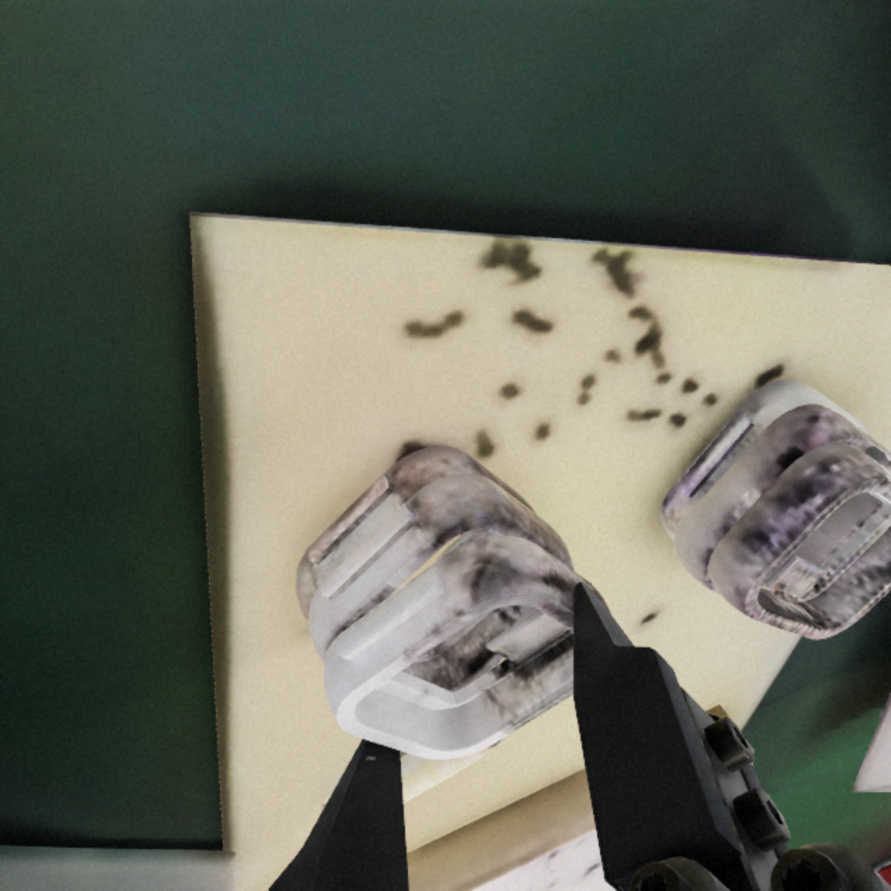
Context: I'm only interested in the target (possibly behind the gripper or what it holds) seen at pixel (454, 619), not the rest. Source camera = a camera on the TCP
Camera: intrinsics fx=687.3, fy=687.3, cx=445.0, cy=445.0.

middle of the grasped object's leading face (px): [465, 633]
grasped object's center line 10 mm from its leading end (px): [478, 678]
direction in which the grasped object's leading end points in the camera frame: [-0.22, -0.63, 0.74]
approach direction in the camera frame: [-0.32, -0.55, 0.77]
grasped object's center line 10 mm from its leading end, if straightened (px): [484, 674]
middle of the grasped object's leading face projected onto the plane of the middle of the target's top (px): [459, 618]
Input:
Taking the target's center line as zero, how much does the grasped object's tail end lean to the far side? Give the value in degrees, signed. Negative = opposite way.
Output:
3
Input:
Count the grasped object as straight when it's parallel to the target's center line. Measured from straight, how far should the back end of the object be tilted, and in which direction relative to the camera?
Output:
3°, toward the camera
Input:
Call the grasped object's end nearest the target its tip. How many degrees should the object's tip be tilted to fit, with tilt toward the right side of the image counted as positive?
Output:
-7°
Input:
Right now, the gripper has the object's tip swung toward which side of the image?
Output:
Right
